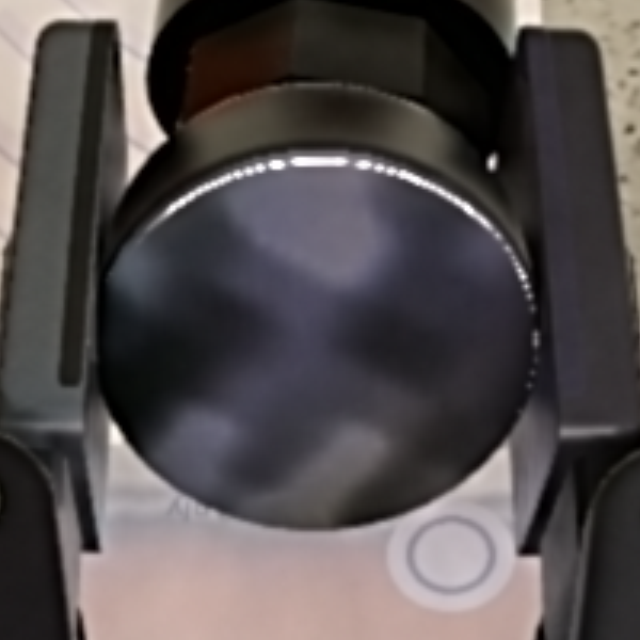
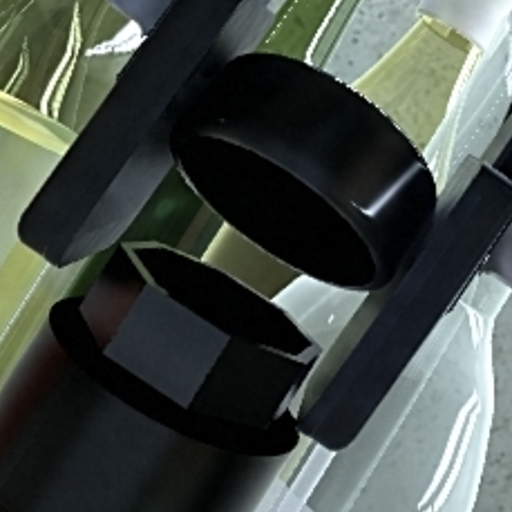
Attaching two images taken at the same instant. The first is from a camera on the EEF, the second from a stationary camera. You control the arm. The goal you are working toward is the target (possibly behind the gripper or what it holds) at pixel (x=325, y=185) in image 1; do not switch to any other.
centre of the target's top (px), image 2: (226, 298)
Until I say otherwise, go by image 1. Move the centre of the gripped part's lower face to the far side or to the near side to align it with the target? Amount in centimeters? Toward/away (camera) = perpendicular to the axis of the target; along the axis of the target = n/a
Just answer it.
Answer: far side, 0.28 cm
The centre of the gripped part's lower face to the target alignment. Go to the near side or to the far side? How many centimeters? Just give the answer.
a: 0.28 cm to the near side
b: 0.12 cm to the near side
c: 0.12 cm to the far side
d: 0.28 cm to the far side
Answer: d
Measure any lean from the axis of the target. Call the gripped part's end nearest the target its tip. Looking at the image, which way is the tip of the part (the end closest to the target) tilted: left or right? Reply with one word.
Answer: left
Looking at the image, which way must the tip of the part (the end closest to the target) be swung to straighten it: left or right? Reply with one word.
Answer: right
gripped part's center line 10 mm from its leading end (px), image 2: (320, 155)
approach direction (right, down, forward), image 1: [0.07, -0.75, 0.66]
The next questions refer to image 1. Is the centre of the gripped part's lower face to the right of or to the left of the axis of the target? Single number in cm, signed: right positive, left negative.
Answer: -0.04
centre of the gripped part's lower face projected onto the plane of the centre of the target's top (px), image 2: (227, 293)
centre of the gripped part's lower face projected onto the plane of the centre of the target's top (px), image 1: (322, 163)
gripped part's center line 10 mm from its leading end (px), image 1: (316, 338)
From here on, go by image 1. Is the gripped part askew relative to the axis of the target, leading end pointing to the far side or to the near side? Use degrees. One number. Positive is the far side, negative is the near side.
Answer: +26
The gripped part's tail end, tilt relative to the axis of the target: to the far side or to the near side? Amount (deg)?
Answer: near side, 26 deg
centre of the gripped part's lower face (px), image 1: (314, 273)
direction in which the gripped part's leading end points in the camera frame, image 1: [-0.01, -0.38, 0.92]
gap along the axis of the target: 1.10 cm
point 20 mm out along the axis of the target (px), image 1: (311, 390)
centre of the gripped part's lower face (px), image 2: (275, 216)
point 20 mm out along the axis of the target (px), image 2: (316, 155)
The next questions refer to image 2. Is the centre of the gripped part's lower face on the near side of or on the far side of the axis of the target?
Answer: far side
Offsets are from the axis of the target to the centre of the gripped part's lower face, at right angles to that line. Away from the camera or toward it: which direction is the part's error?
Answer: Away from the camera.
